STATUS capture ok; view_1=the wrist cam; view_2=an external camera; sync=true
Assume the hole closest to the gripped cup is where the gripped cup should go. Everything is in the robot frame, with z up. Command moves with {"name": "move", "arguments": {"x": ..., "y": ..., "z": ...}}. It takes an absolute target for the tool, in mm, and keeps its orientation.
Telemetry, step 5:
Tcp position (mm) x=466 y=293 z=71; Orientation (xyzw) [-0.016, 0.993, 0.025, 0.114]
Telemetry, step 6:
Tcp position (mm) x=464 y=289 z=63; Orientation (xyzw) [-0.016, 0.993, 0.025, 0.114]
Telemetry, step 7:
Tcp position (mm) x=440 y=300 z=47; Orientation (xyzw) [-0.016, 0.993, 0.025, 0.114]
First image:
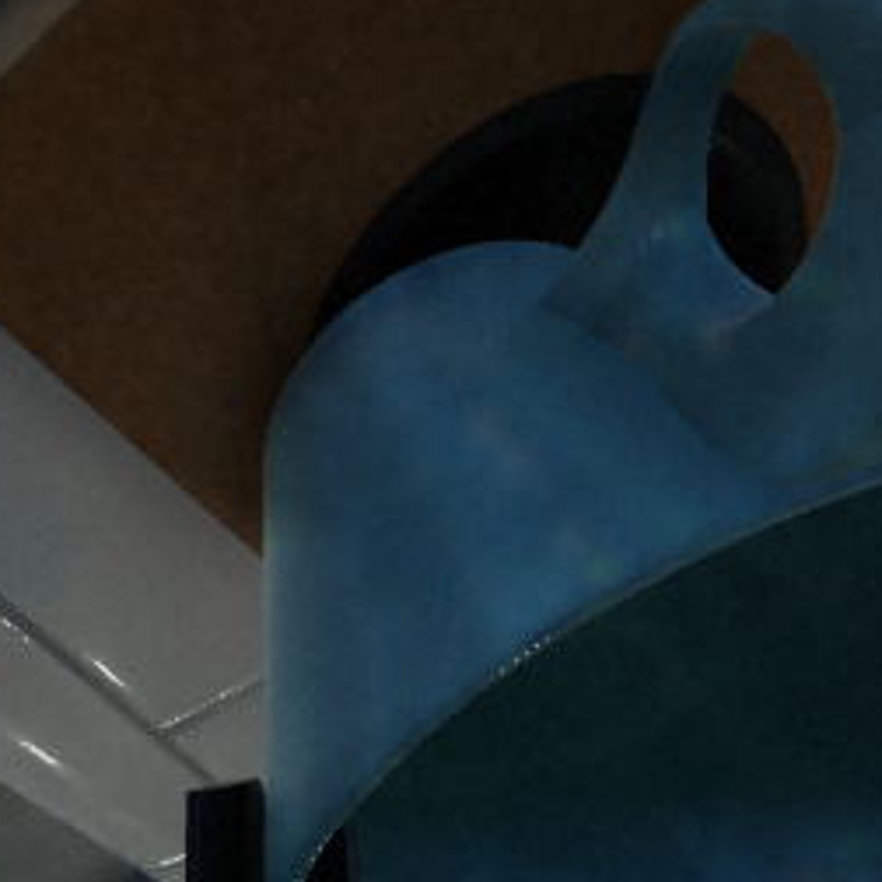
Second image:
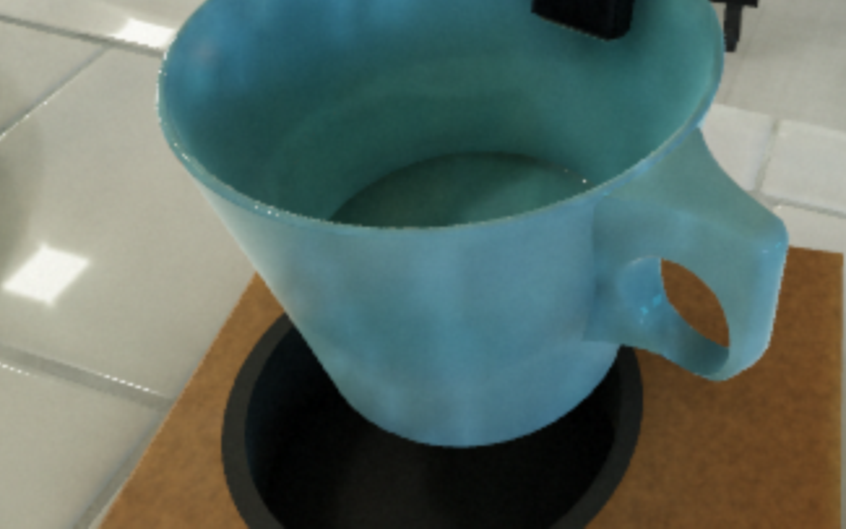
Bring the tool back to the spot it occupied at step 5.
{"name": "move", "arguments": {"x": 466, "y": 293, "z": 71}}

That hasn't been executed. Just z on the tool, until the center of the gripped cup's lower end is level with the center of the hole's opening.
{"name": "move", "arguments": {"x": 440, "y": 300, "z": 46}}

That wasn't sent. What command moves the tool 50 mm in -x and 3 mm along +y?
{"name": "move", "arguments": {"x": 390, "y": 303, "z": 47}}
